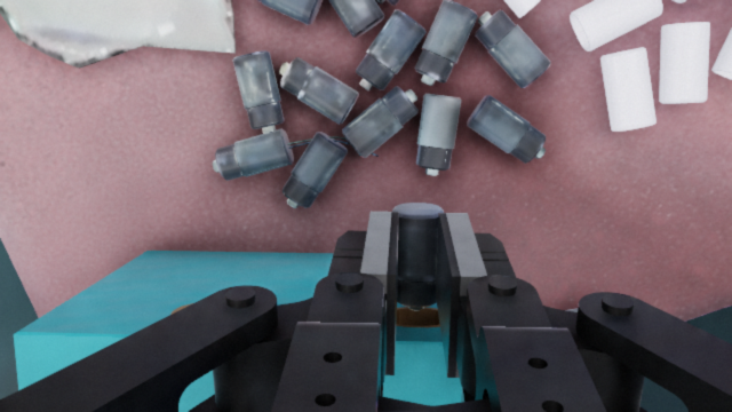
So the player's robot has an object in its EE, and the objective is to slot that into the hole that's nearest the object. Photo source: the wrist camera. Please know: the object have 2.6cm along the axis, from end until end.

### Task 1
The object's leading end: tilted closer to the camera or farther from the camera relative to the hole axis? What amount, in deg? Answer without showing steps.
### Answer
Farther, 9°
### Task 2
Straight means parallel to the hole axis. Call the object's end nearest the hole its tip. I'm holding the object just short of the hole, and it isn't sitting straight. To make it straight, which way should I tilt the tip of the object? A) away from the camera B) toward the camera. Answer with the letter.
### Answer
B
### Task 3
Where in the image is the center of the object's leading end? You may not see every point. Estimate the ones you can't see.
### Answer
[416, 307]
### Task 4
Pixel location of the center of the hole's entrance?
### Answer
[417, 316]
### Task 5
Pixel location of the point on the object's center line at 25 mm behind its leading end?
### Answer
[417, 214]
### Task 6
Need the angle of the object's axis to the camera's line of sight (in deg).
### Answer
62°
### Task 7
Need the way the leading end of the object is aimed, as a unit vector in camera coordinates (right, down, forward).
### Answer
[0.01, 0.94, 0.33]
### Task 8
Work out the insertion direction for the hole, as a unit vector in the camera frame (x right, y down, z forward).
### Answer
[0.00, 0.98, 0.17]
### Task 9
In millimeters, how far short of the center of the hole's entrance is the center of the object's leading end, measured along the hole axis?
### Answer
3 mm
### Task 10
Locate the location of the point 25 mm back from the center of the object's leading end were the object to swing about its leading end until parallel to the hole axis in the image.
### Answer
[417, 210]
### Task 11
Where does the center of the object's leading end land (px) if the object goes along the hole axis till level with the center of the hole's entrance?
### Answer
[416, 317]
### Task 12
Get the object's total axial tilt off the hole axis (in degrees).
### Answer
9°
